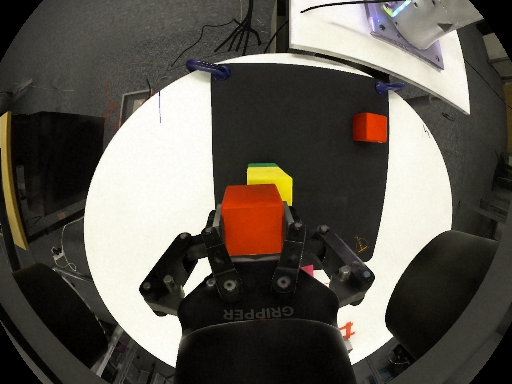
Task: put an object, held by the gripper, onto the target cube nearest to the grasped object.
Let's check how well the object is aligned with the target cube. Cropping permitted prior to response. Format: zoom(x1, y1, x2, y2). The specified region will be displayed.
zoom(170, 120, 320, 270)
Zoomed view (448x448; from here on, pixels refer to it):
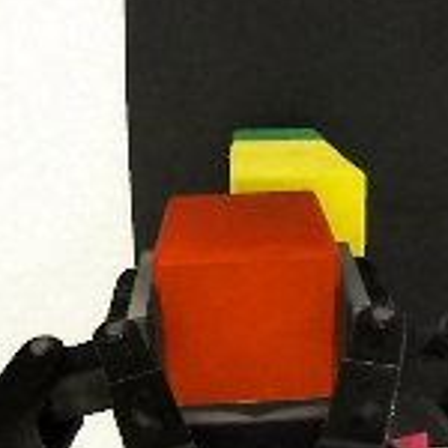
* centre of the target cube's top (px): [300, 239]
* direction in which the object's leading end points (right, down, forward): [-0.04, -0.36, 0.93]
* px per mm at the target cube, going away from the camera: 2.6
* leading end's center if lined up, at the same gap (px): [303, 248]
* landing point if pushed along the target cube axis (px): [244, 249]
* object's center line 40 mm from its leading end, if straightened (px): [247, 300]
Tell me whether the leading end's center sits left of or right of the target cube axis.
left
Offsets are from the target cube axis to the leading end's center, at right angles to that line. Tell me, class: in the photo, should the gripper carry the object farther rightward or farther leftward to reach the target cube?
It should carry it farther rightward.
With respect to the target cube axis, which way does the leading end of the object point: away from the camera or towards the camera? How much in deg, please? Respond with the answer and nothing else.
towards, 8 degrees
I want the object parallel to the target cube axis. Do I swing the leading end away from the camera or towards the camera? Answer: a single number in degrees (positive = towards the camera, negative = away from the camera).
-8
